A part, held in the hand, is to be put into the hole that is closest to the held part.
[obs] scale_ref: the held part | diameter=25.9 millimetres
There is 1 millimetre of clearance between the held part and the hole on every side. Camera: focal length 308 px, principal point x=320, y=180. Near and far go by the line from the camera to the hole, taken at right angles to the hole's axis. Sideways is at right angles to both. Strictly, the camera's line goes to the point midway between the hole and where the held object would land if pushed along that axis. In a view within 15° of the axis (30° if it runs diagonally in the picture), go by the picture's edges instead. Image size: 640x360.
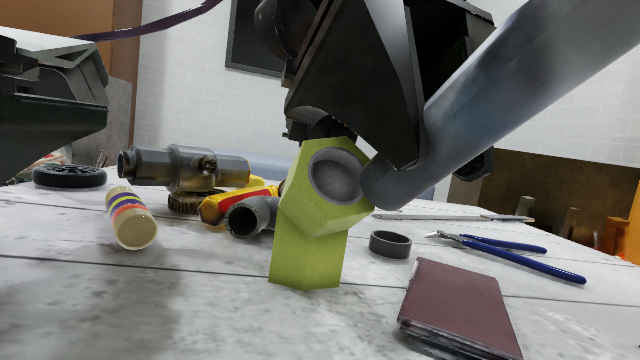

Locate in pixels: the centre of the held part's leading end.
x=383, y=186

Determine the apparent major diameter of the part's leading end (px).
55 px

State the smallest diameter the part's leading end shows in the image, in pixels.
39 px

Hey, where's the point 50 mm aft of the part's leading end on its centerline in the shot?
x=461, y=120

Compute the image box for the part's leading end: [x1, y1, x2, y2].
[358, 163, 406, 211]

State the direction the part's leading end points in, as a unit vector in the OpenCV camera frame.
[-0.37, 0.47, 0.80]

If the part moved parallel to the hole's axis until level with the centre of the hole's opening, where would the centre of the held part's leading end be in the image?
x=377, y=191

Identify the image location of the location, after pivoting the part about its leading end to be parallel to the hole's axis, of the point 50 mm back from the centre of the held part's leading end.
x=455, y=127

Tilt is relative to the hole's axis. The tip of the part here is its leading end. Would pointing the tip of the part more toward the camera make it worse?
Yes

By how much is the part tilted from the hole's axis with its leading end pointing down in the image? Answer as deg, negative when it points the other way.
0

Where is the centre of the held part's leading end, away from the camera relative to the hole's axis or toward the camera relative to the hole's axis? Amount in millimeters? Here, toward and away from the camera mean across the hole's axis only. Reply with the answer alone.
Away, 9.5 mm

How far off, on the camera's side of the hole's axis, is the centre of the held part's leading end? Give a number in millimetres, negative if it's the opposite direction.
-9.5

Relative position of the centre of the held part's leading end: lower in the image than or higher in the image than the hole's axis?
Lower

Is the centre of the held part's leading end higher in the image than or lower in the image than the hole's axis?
Lower
